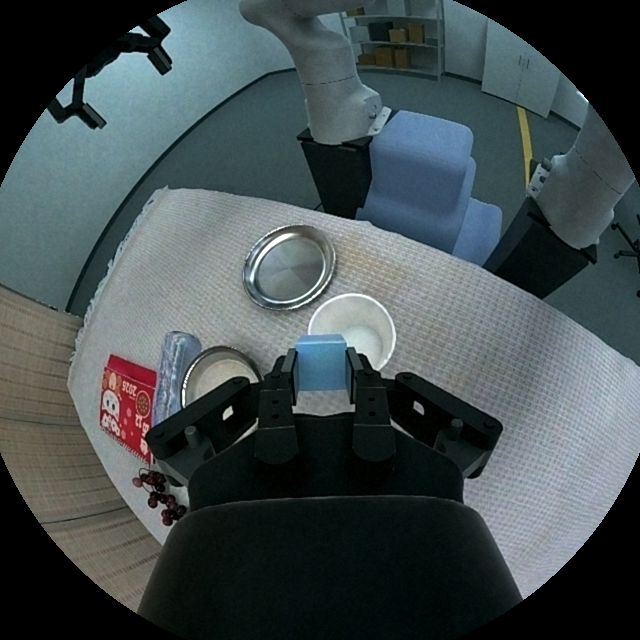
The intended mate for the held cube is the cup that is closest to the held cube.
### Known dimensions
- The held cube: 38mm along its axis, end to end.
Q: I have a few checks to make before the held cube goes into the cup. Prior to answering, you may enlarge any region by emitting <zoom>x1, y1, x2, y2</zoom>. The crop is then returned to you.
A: <zoom>170, 250, 420, 500</zoom>
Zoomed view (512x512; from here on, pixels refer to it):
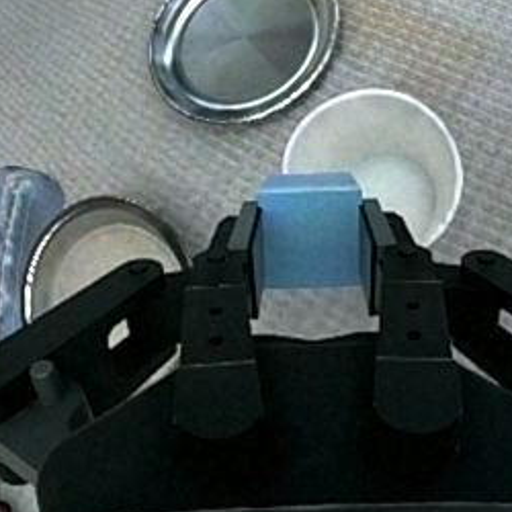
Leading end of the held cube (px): [310, 214]
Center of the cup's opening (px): [369, 174]
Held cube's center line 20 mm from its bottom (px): [310, 226]
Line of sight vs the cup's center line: 14.4 deg
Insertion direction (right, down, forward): [0.23, 0.28, 0.93]
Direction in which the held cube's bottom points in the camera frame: [0.00, -0.08, 1.00]
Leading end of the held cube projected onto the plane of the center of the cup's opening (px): [317, 219]
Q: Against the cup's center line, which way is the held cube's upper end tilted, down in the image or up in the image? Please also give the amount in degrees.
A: 21.3 deg down
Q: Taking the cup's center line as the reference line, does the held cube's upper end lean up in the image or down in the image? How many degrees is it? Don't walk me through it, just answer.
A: 21.3 deg down
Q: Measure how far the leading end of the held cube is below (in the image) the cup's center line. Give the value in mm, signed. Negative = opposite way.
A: 17.6
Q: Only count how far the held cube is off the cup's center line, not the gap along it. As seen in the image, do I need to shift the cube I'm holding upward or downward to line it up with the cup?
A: upward
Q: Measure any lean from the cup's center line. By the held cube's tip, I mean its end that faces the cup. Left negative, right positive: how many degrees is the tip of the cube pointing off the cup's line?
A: -12.6°
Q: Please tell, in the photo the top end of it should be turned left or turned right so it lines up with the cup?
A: left
